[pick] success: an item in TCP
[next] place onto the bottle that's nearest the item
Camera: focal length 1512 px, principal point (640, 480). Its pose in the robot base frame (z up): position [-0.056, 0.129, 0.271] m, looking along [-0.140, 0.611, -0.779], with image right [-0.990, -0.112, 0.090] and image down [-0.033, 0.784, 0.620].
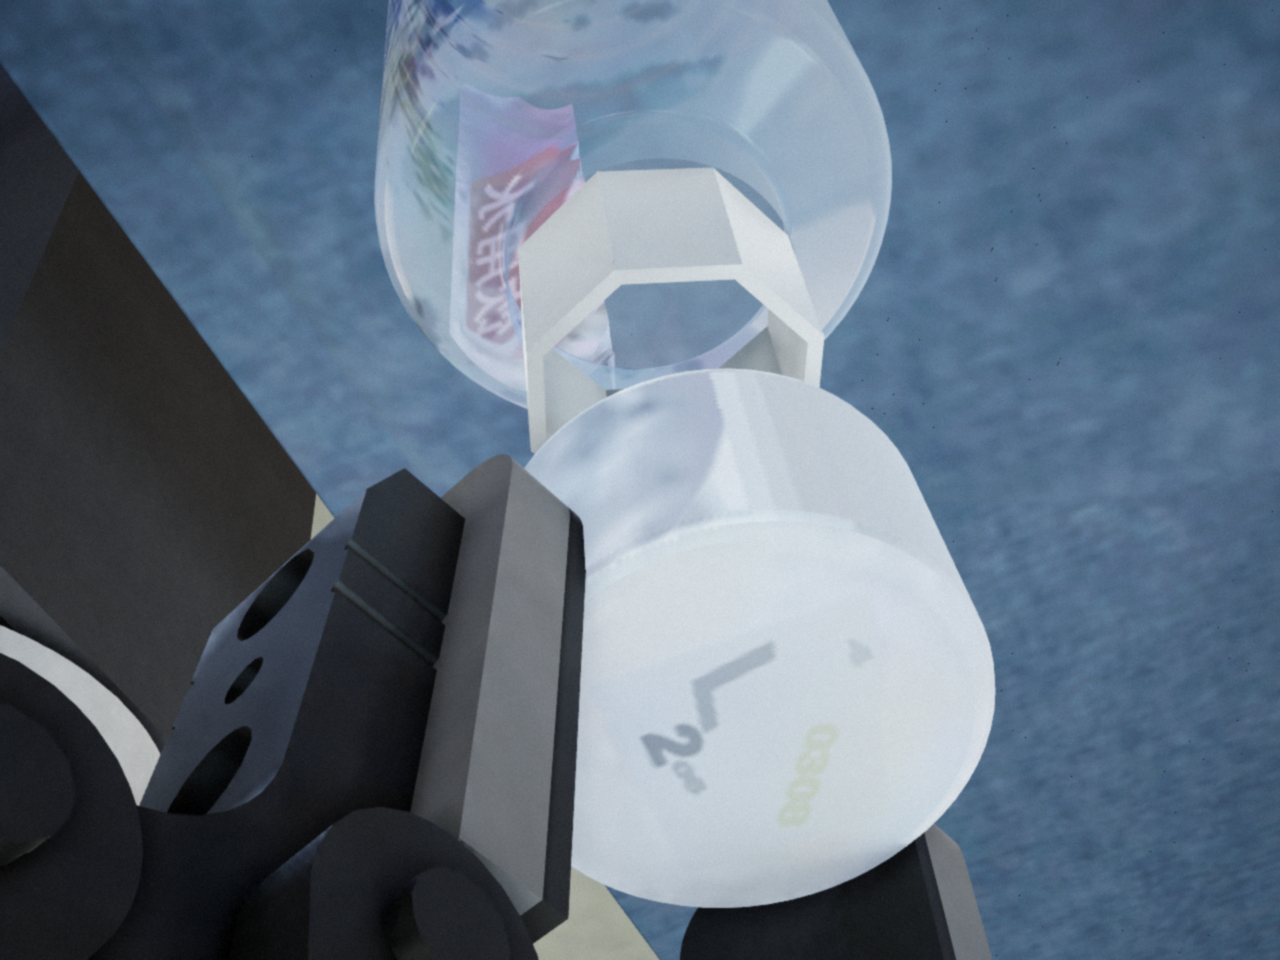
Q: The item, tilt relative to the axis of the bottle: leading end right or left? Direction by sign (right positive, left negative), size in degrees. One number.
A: -1
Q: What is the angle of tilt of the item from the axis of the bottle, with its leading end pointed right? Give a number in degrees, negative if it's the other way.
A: -1
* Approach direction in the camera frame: [-0.09, -0.62, 0.78]
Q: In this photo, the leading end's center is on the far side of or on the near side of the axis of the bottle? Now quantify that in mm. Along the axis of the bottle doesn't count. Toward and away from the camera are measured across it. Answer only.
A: Near side, 0.3 mm
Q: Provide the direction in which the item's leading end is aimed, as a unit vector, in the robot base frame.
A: [-0.01, 0.12, -0.99]
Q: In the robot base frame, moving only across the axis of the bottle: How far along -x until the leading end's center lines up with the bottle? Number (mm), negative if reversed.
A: 0.0
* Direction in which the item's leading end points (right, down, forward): [-0.09, -0.52, 0.85]
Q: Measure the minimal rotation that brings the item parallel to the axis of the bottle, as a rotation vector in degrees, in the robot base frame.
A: [-7, -1, 0]
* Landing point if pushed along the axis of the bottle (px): (677, 394)
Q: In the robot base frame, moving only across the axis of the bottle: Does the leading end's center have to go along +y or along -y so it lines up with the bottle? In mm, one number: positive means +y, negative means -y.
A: +0.3
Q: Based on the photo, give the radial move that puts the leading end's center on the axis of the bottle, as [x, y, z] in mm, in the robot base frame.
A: [0.0, 0.3, 0.0]
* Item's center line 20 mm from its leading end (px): (747, 725)
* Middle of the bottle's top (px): (676, 397)
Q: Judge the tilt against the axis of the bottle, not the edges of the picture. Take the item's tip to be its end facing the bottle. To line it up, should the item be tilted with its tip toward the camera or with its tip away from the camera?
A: Tilt it 7° with its tip toward the camera.
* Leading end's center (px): (707, 552)
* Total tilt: 7 degrees
